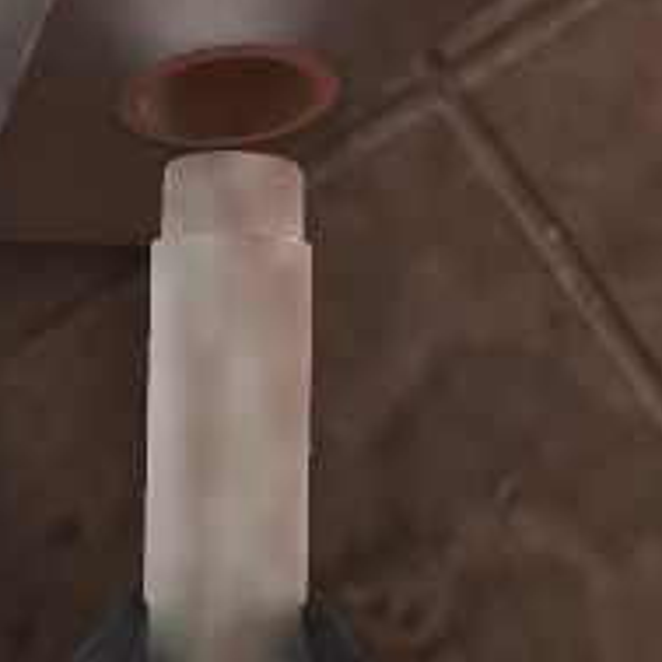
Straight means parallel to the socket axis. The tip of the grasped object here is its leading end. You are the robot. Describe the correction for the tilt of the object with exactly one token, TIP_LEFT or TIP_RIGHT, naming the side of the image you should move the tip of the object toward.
TIP_LEFT

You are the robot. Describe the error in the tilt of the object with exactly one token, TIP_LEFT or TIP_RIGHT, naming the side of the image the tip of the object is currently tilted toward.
TIP_RIGHT

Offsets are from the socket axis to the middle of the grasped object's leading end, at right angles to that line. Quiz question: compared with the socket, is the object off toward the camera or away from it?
Away from it

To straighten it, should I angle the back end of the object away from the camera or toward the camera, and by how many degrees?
Toward the camera, 6 degrees

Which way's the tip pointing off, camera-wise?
Toward the camera.

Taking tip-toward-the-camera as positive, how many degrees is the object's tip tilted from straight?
6 degrees
